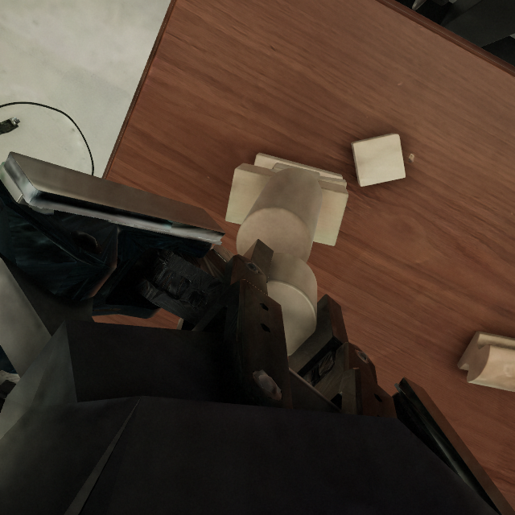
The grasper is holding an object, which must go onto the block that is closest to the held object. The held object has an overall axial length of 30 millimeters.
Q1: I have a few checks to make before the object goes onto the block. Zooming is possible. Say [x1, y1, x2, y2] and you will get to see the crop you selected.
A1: [160, 210, 360, 410]
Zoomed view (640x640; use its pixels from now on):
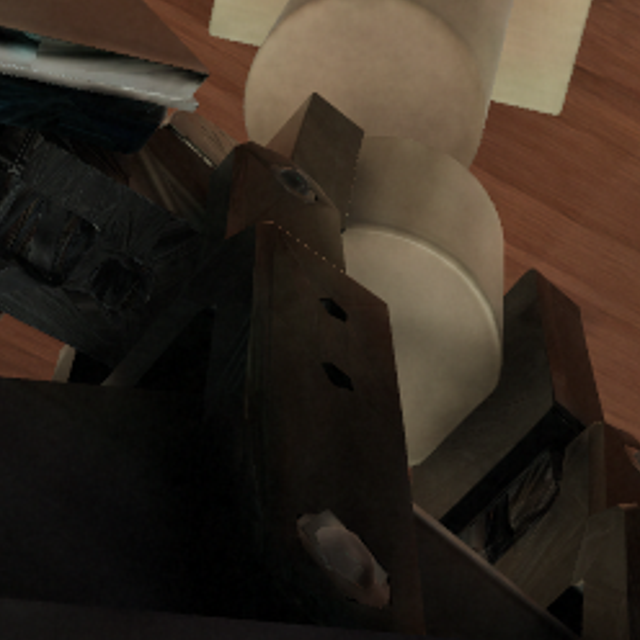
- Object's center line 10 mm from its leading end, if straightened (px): (379, 275)
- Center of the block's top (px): (363, 111)
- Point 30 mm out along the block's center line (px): (341, 183)
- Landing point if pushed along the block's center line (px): (392, 208)
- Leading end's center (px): (385, 244)
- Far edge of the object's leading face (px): (360, 347)

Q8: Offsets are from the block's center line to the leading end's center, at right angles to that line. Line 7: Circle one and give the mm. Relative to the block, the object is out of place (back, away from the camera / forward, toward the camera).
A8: Back, away from the camera, 12.0 mm

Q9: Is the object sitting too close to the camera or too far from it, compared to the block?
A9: Too far
